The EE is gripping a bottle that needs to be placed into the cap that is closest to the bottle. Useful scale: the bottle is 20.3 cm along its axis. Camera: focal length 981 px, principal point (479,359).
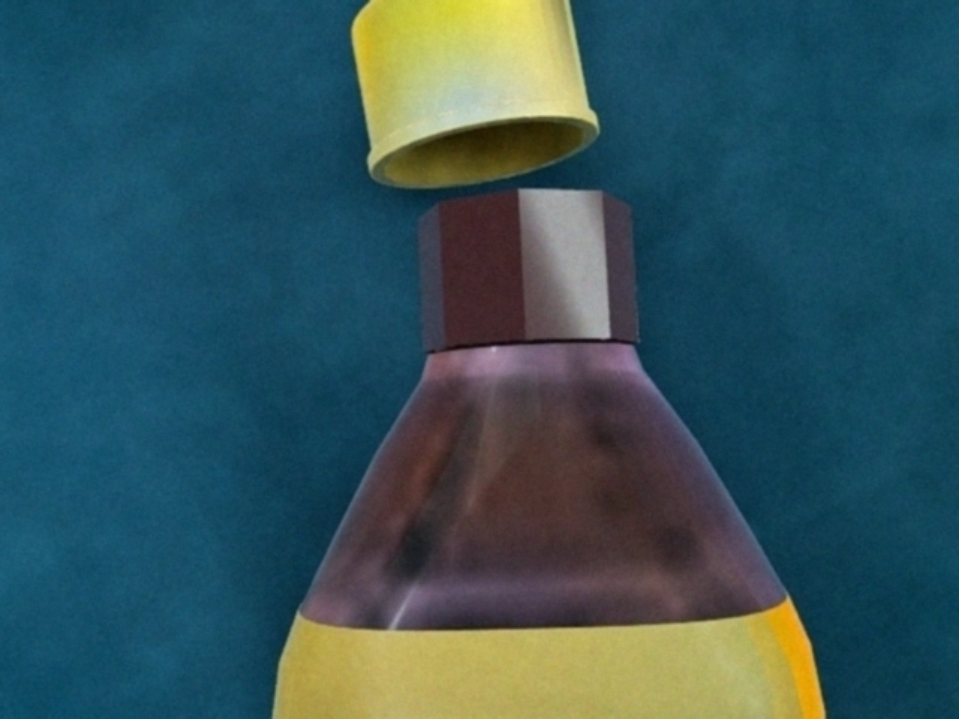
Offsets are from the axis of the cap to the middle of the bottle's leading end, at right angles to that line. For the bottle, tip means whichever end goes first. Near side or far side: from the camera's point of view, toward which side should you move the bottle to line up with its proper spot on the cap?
Far side
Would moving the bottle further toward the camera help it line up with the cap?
No
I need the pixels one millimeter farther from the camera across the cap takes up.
1.8
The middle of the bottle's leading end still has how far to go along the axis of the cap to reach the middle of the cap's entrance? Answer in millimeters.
11.1 mm
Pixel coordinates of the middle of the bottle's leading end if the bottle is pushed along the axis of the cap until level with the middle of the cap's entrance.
(507,127)
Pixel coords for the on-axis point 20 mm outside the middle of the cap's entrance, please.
(510,295)
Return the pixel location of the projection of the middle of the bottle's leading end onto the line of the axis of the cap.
(498,233)
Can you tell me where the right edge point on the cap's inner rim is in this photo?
(585,136)
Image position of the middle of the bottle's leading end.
(523,212)
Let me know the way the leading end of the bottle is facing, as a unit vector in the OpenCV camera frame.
[-0.04, -1.00, 0.06]
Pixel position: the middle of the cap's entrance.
(484,155)
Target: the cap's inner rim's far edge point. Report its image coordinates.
(490,178)
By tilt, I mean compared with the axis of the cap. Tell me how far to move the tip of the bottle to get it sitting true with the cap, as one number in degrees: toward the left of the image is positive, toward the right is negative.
8°
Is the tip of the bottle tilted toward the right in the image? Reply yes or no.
yes
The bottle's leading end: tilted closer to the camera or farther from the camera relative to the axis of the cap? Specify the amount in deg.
Farther, 1°
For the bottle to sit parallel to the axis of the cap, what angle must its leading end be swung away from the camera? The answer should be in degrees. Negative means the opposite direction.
-1
